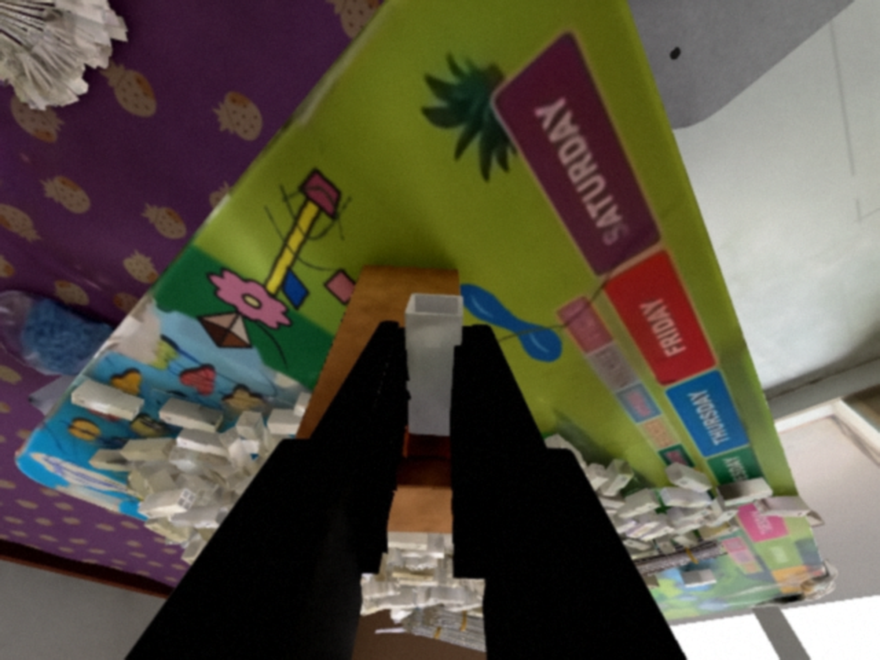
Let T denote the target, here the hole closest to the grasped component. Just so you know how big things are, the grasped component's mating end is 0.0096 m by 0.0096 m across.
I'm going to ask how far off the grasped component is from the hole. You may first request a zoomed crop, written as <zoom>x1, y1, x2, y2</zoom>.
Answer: <zoom>340, 280, 620, 560</zoom>
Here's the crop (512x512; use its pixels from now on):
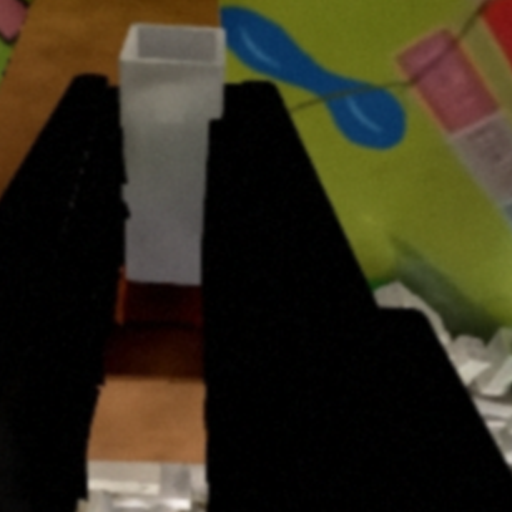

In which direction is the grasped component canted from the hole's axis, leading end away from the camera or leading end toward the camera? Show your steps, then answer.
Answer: If it were straight, the grasped component would be seen about 37° from end-on
It's seen about 49° from end-on
Its tail end leans 49 - 37 = 12° away from the camera, so its leading end points toward the camera
Answer: Toward

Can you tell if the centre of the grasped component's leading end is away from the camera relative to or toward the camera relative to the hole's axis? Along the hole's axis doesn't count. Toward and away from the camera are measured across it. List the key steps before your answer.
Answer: Leading end at (168, 255), hole at (163, 285)
Gap along the axis ≈ 3.0 mm
Pushed straight in, it lands at (166, 271)
Its miss has a component of 13.9 px away from the camera
Scale that way ≈ 7.35 px/mm
Offset = 13.9 / 7.35 = 1.9 mm
Answer: Away

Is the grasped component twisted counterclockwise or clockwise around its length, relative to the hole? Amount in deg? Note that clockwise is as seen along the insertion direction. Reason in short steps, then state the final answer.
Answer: Across its leading end, its midline runs from (129, 252) to (206, 257)
Matched to the hole, that would run from (129, 254) to (206, 256)
So it's rolled about 3° clockwise
Answer: 3° clockwise

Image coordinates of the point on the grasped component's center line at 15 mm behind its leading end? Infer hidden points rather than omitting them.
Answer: (171, 142)

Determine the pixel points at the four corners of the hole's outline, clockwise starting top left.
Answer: (122, 247), (206, 250), (208, 327), (114, 324)

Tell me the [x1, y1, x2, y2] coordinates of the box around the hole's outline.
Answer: [114, 247, 208, 327]

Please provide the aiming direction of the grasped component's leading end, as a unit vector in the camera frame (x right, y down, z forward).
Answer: [-0.04, 0.90, 0.44]

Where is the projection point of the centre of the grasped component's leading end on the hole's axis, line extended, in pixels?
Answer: (164, 269)
